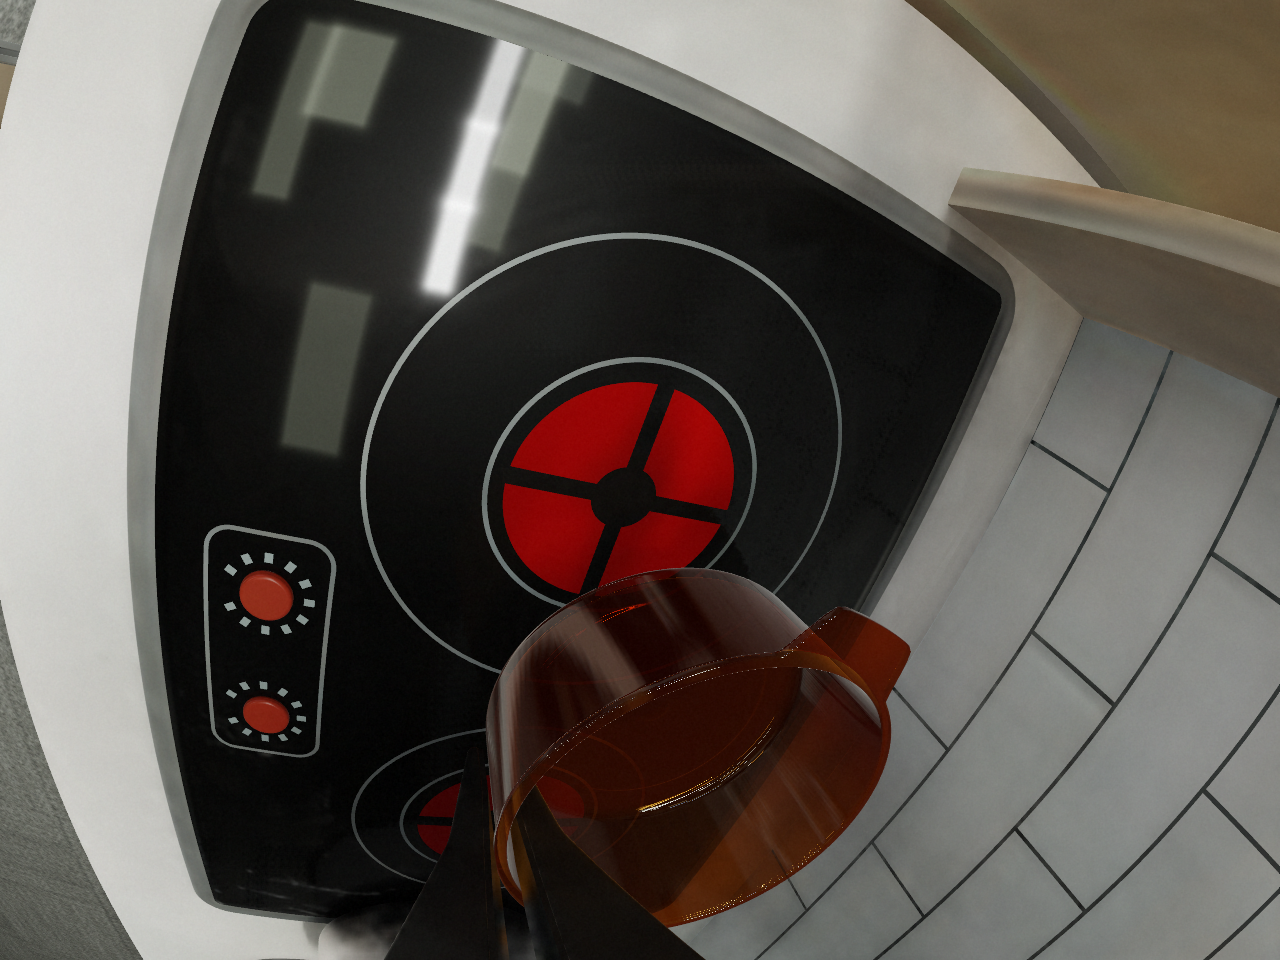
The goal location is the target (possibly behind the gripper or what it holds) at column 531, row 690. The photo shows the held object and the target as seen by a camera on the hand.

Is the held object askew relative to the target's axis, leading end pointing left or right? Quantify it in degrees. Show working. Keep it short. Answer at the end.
Leading end at (651, 705)
30 mm back along its center line: (695, 795)
If it were straight, that would be at (697, 801)
The difference has a component of 0.2 px left
At about 4.76 px/mm, that's 0.2 / 4.76 = 0.0 mm
Its back end leans asin(0.0 / 30) = 0° that way
So: 0 degrees
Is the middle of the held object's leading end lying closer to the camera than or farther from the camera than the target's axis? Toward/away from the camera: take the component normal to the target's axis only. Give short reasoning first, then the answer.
Leading end at (651, 705), target at (531, 690)
Gap along the axis ≈ 12.5 mm
Pushed straight on, it lands at (635, 672)
Its miss has a component of 16.7 px farther from the camera
Scale that way ≈ 2.72 px/mm
Offset = 16.7 / 2.72 = 6.1 mm
So: farther
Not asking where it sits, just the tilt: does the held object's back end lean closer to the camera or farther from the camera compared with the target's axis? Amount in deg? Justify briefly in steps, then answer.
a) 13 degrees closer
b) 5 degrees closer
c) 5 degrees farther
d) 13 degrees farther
Leading end at (651, 705)
30 mm back along its center line: (695, 795)
If it were straight, that would be at (697, 801)
The difference has a component of 5.9 px closer to the camera
At about 2.34 px/mm, that's 5.9 / 2.34 = 2.5 mm
Its back end leans asin(2.5 / 30) = 5° that way, so its leading end points farther from the camera
So: b
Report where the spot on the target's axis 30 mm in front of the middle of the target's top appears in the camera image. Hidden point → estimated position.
(557, 784)
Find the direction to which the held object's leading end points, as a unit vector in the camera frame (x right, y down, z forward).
[-0.29, -0.36, 0.89]
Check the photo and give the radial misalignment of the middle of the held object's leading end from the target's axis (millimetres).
27.1
